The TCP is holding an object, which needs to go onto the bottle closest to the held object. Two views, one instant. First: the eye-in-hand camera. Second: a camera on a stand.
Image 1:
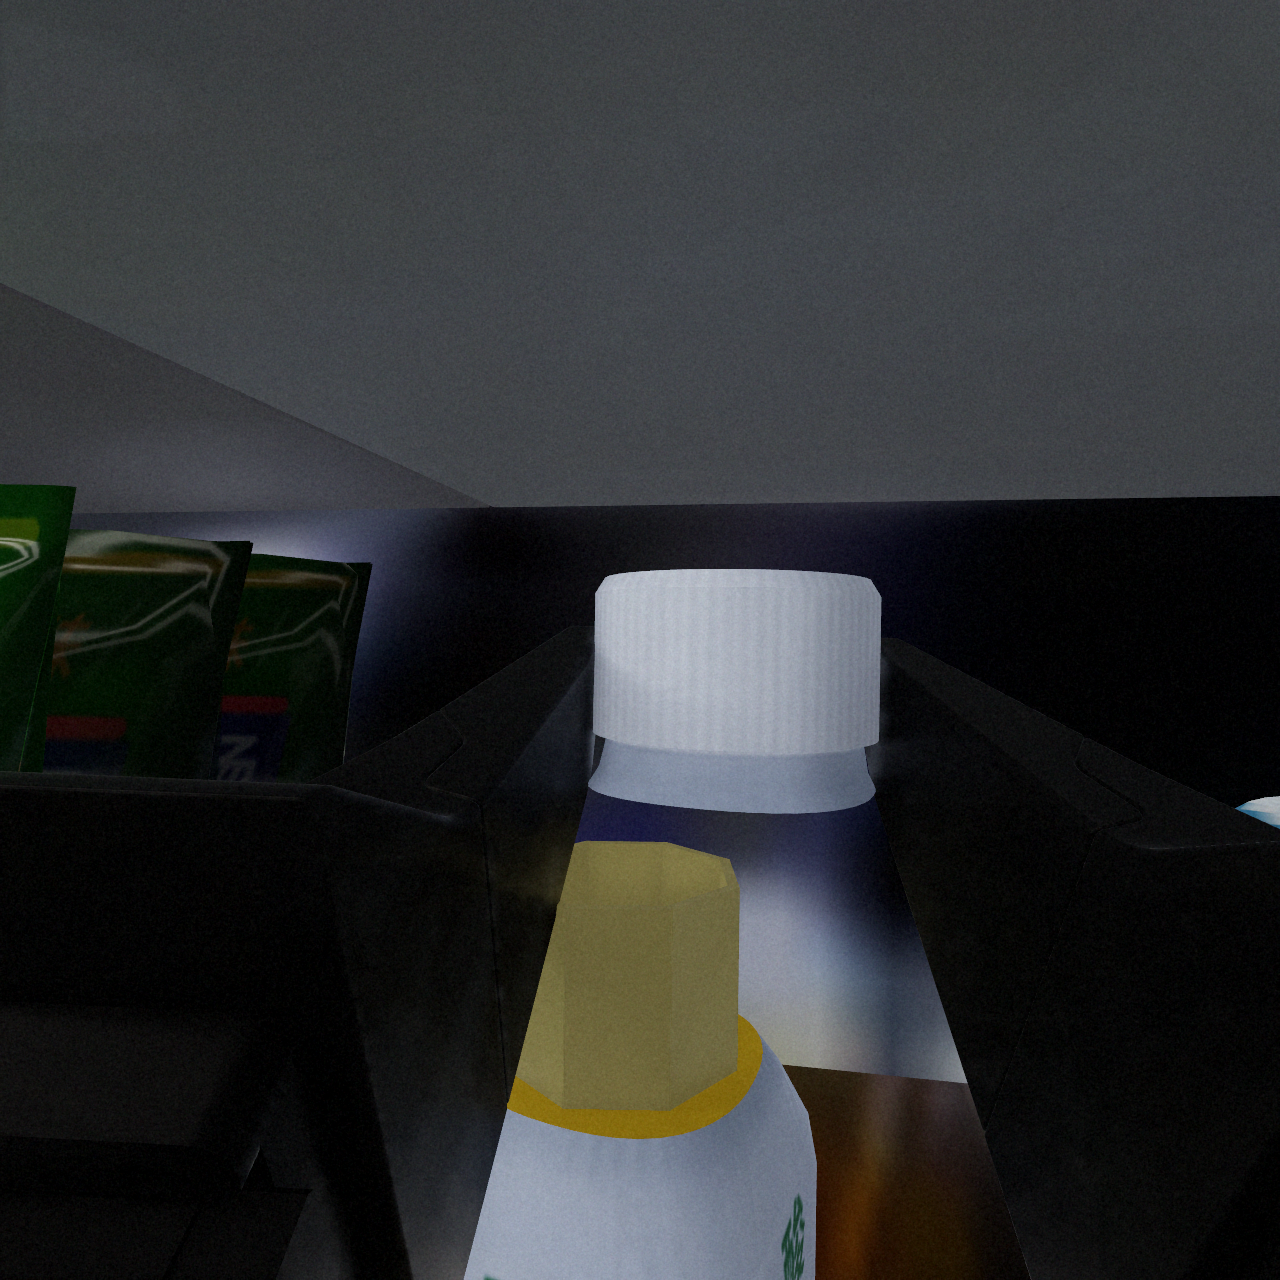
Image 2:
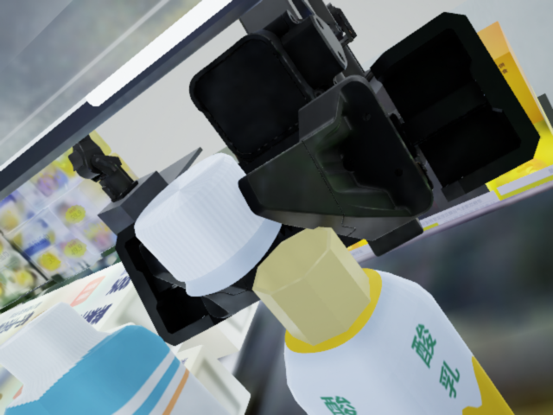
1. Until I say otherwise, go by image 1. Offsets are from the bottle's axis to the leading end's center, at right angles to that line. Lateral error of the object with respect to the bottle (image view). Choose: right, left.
Right
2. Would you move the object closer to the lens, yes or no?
Yes
